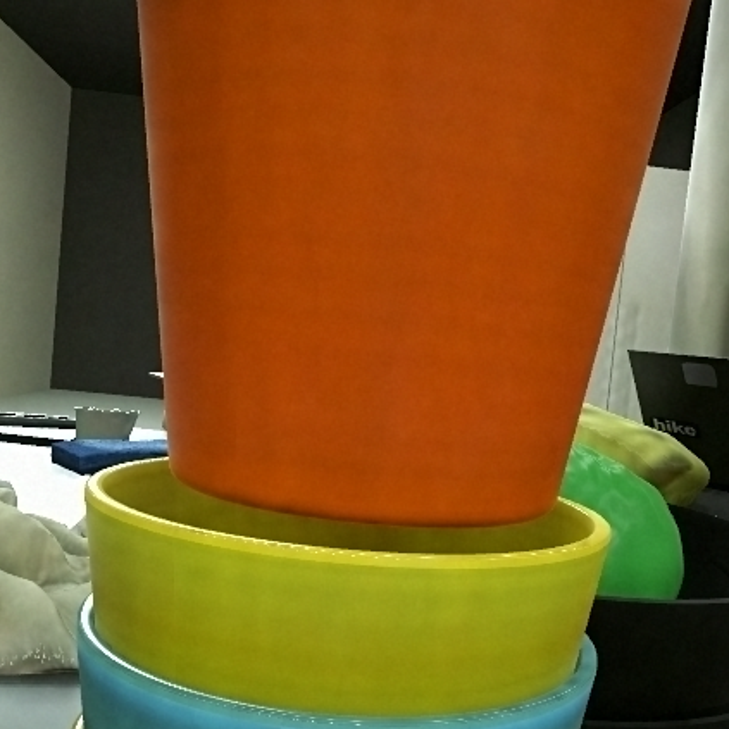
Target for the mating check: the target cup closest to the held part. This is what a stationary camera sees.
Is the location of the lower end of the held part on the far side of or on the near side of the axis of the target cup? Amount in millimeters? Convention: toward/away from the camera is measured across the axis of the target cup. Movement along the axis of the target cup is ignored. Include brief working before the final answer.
Lower end at [363, 490], target cup at [352, 494]
Gap along the axis ≈ 2.2 mm
Pushed straight in, it lands at [361, 505]
Its miss has a component of 9.6 px to the near side
Scale that way ≈ 1.21 px/mm
Offset = 9.6 / 1.21 = 7.9 mm
Answer: 7.9 mm to the near side
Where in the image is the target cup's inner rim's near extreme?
[344, 551]
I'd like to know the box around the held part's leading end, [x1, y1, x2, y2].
[170, 460, 553, 532]
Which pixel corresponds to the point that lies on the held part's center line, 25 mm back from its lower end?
[380, 317]
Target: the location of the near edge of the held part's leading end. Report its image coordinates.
[361, 528]
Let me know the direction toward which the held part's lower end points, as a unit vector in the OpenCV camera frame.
[-0.10, 0.99, 0.07]
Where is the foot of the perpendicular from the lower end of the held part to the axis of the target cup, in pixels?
[353, 480]
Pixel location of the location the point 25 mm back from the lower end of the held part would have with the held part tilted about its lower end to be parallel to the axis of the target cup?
[380, 317]
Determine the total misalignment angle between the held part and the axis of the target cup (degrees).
1
